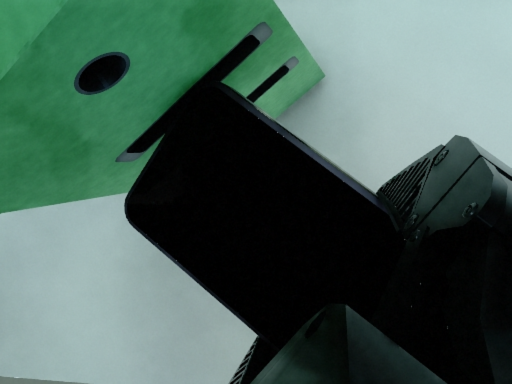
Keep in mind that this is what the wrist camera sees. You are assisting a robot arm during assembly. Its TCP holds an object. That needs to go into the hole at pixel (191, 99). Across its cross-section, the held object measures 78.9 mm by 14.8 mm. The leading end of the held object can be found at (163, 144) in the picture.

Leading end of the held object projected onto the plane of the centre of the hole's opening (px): (151, 128)
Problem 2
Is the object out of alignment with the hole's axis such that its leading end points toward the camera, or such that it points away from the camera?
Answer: Away
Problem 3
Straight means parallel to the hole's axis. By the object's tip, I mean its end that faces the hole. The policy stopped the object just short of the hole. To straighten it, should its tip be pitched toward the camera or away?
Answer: Its tip should be pitched toward the camera.
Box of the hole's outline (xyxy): [123, 32, 261, 152]
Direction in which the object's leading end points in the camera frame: [-0.77, -0.61, 0.17]
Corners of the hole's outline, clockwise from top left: (123, 152), (250, 32), (261, 43), (142, 152)
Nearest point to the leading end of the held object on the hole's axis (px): (203, 115)
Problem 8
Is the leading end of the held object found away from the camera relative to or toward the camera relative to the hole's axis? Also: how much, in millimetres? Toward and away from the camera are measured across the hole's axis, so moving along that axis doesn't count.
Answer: Away, 1 mm
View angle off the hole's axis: 69 degrees
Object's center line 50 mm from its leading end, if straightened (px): (226, 232)
